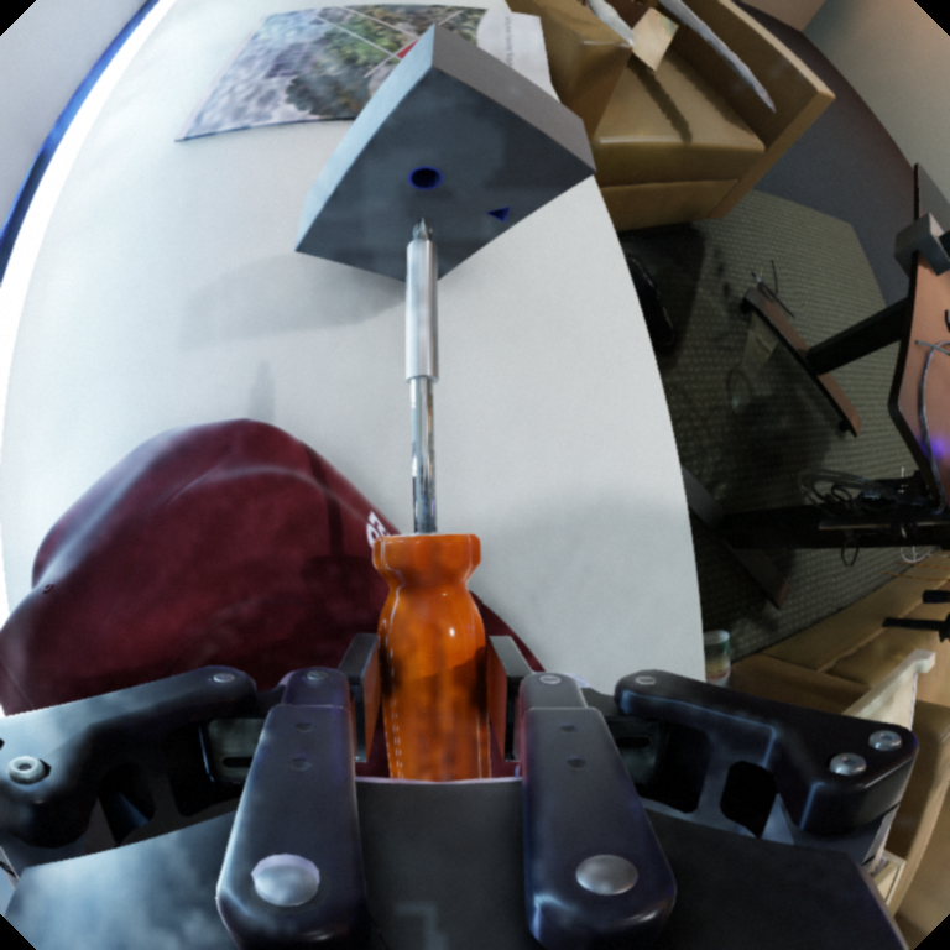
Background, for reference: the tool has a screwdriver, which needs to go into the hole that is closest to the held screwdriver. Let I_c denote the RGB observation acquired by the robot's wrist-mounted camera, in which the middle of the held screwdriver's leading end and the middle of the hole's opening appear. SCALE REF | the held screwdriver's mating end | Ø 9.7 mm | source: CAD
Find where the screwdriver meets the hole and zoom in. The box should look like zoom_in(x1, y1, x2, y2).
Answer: zoom_in(310, 130, 480, 300)
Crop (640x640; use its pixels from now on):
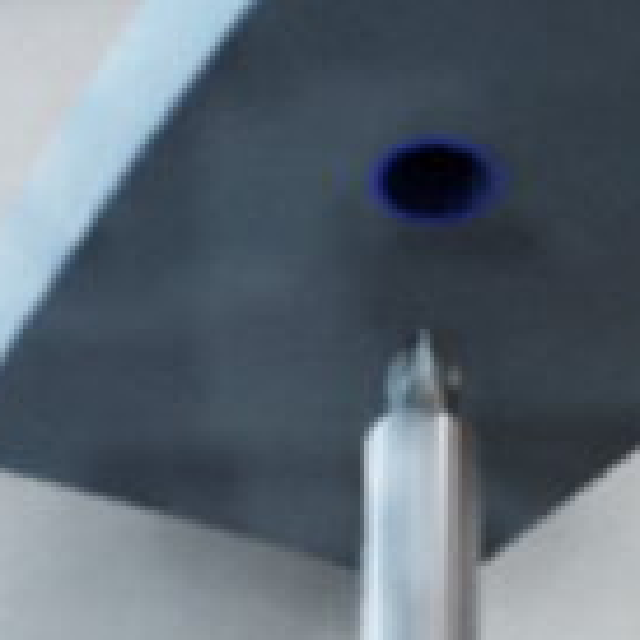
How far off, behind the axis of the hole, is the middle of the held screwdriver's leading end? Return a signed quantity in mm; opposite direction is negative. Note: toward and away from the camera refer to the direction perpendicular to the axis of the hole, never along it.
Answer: 2.4
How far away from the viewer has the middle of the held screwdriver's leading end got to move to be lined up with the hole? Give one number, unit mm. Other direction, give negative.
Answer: -2.4
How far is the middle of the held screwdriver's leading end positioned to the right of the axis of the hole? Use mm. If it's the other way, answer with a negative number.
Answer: -0.4
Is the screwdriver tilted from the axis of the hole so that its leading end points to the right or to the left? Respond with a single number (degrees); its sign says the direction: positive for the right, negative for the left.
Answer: -1
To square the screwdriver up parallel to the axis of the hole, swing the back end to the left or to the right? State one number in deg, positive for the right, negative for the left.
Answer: -1
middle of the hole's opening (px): [434, 181]
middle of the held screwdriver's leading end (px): [424, 334]
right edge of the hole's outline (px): [489, 183]
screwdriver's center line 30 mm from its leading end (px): [421, 606]
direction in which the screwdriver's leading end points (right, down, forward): [-0.04, -0.99, 0.12]
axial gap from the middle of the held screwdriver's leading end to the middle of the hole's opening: 18.3 mm
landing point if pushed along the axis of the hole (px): [429, 198]
